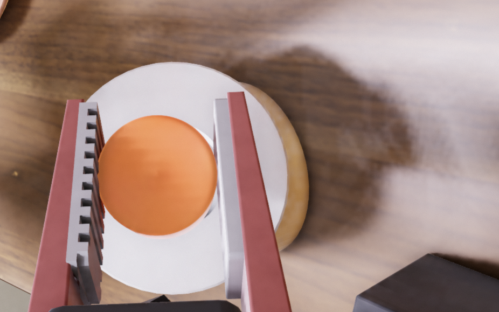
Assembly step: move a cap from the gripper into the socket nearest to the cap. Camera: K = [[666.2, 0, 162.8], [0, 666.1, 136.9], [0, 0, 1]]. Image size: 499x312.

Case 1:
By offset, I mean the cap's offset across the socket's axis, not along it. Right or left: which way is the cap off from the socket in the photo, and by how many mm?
Left, 1.2 mm
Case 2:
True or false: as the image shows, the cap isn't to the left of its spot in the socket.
False
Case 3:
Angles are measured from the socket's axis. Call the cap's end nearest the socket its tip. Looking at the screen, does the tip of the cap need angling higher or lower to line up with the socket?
Higher
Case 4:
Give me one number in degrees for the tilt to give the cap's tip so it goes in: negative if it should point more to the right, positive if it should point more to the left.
-2°
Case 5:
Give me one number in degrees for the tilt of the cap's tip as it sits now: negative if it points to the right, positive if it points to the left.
+2°
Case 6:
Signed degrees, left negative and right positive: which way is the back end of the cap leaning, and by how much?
+2°
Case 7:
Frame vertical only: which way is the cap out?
Toward the bottom
